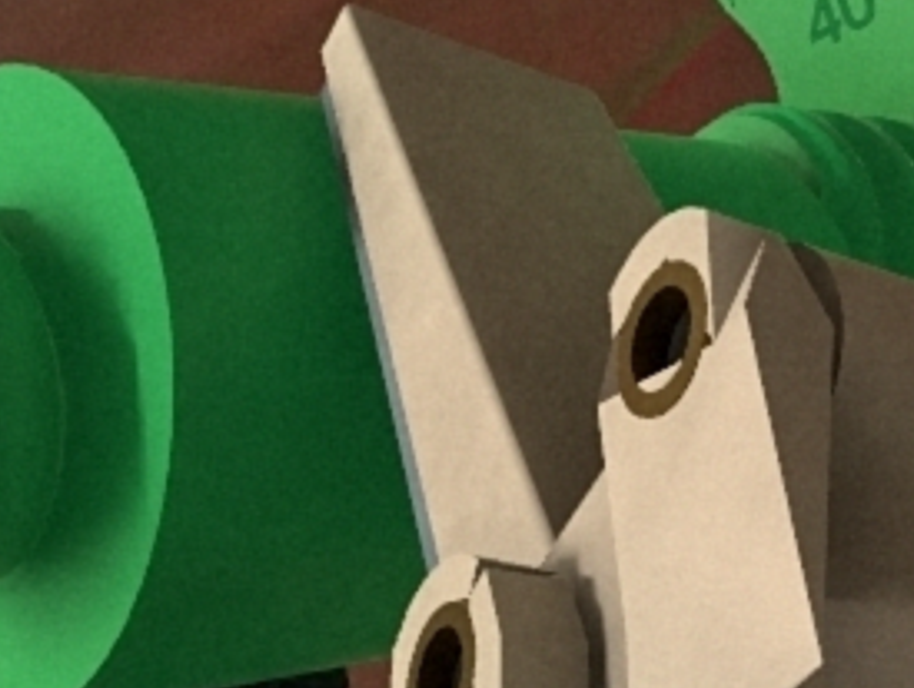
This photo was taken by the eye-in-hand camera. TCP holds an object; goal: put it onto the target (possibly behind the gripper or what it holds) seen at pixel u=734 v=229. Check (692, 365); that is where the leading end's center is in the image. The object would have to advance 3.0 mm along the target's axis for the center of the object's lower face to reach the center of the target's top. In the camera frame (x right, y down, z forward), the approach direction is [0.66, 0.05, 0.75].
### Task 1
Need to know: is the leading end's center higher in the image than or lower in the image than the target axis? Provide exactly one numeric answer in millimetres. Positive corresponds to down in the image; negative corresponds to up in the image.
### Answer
12.6
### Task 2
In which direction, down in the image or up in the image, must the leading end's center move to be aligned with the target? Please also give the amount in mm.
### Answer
12.6 mm up
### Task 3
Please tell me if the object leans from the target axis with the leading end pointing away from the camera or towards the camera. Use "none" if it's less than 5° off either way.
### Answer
none
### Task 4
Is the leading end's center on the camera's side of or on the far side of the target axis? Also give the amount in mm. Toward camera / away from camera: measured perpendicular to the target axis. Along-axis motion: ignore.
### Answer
2.6 mm to the far side
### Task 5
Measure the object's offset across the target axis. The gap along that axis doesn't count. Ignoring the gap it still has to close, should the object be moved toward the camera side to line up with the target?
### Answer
Yes
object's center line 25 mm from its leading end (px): (486, 373)
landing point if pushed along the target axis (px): (713, 364)
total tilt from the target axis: 1.1°
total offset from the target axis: 12.9 mm
